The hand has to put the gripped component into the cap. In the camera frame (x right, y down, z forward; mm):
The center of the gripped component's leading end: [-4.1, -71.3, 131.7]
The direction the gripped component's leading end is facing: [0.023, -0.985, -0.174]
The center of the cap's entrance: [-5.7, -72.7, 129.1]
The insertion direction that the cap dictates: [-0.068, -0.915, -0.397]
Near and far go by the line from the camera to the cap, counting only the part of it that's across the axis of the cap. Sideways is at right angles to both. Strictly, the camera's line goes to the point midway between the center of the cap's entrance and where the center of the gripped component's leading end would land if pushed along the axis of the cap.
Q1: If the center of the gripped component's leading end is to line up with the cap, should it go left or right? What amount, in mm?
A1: Left, 1.5 mm
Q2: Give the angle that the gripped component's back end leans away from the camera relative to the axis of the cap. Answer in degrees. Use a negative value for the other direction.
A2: -13.4
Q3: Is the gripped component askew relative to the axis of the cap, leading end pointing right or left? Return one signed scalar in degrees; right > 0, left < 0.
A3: 5.5
